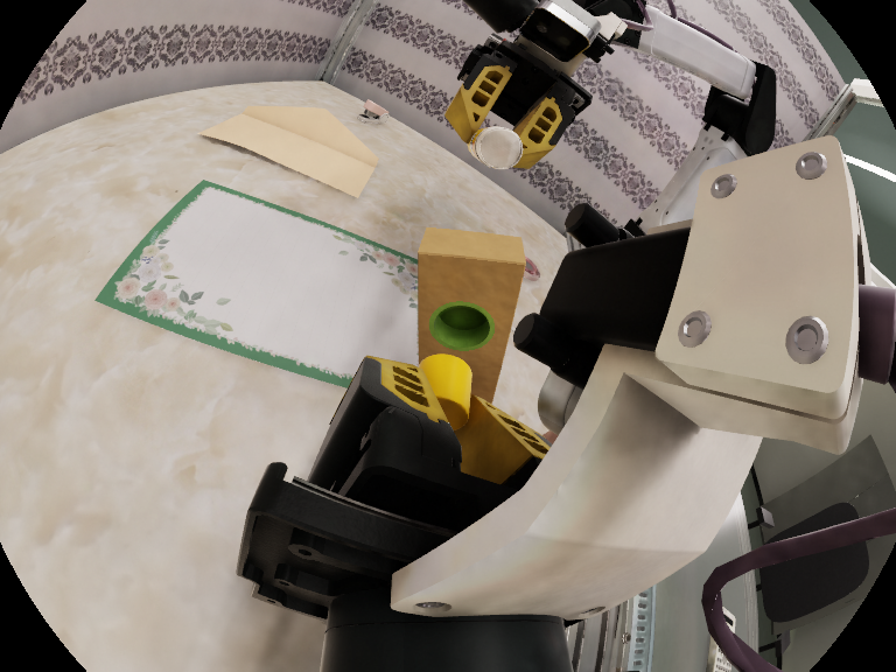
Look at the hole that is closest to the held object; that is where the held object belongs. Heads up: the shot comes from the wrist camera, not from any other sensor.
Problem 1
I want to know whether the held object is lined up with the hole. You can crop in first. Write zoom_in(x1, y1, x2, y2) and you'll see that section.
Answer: zoom_in(370, 260, 550, 440)
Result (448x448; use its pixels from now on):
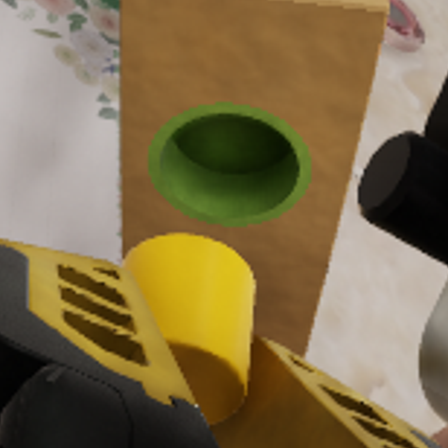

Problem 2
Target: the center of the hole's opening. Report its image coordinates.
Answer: x=229, y=168

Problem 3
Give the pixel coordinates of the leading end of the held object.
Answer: x=186, y=283

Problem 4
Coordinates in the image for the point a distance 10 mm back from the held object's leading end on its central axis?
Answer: x=180, y=323

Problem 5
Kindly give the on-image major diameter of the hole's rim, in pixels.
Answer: 140

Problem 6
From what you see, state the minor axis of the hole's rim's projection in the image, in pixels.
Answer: 103

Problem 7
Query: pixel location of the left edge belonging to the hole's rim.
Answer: x=159, y=160

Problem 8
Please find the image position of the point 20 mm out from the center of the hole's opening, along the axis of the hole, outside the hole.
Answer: x=222, y=235

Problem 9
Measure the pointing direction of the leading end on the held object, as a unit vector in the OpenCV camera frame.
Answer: [0.10, -0.64, 0.77]

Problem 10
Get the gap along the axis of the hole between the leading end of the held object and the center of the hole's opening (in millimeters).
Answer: 35.7

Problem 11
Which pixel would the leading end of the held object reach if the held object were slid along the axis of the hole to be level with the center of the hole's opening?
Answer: x=204, y=156

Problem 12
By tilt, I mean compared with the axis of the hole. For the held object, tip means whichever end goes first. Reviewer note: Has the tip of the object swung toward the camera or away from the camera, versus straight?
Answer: The tip has swung 3.7° away from the camera.

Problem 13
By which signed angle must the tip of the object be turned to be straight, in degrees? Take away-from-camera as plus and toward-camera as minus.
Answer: -3.7°

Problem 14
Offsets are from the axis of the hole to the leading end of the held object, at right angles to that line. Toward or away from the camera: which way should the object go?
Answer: Away from the camera
